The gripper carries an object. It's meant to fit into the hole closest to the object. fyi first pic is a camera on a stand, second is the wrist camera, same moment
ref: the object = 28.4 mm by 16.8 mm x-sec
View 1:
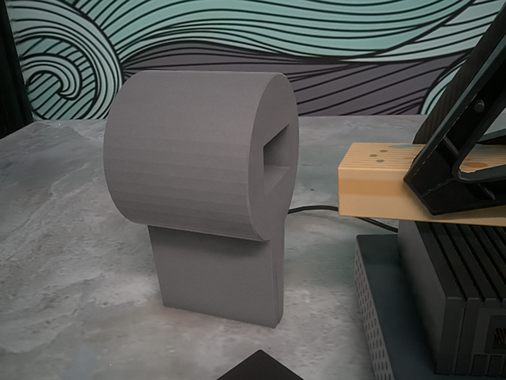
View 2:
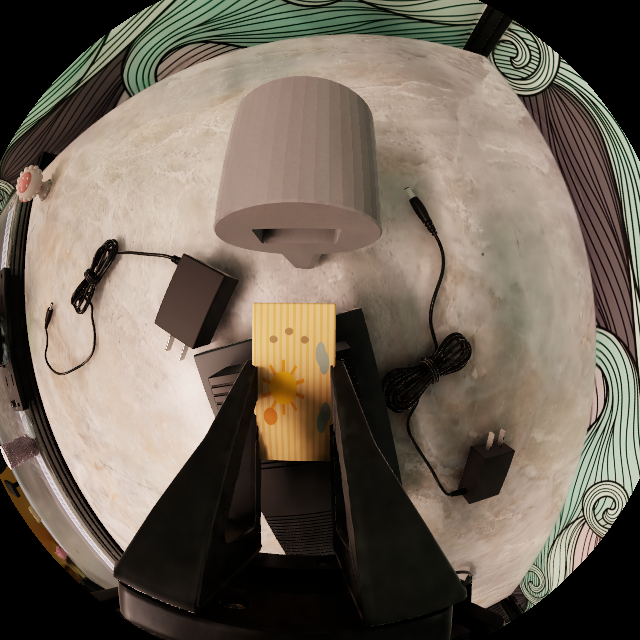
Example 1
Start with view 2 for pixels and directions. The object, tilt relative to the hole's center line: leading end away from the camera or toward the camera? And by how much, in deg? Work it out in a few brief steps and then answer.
Leading end at (295, 304)
50 mm back along its center line: (295, 433)
If it were straight, that would be at (295, 430)
The difference has a component of 3.2 px toward the camera
At about 1.15 px/mm, that's 3.2 / 1.15 = 2.8 mm
Its back end leans asin(2.8 / 50) = 3° that way, so its leading end points away from the camera
Final answer: 3° away
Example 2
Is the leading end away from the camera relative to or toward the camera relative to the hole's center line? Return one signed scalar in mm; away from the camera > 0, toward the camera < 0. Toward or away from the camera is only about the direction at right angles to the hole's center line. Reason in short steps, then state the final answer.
View 2: leading end at (295, 304), hole at (297, 236)
View 1: leading end at (345, 177), hole at (277, 158)
Let g be the gap along the axis, d the offset away from view 2's camera, and s the offset to the right in view 2
s ≈ -0.1 mm
In view 2 it looks 24.7 mm out along the axis: 0.96 g + 0.3 d = 24.7
In view 1 it looks 4.5 mm across the axis (down is positive): 0.96 d - 0.27 s = 4.5
Solving: g = 24.3 mm, d = 4.7 mm
Final answer: 4.7
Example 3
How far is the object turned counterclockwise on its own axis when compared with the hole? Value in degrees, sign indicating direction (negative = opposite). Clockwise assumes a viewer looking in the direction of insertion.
-1
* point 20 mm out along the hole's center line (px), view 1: (333, 163)
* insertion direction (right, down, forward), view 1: [-0.94, -0.10, 0.33]
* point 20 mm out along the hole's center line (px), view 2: (295, 291)
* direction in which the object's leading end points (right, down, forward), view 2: [0.01, -1.00, 0.02]
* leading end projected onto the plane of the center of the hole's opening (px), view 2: (297, 240)
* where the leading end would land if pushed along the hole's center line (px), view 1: (277, 171)
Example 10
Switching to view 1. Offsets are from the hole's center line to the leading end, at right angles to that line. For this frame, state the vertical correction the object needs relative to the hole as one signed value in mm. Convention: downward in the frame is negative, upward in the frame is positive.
+4.5 mm
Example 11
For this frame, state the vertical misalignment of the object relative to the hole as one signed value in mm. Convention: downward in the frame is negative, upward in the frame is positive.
-4.5 mm
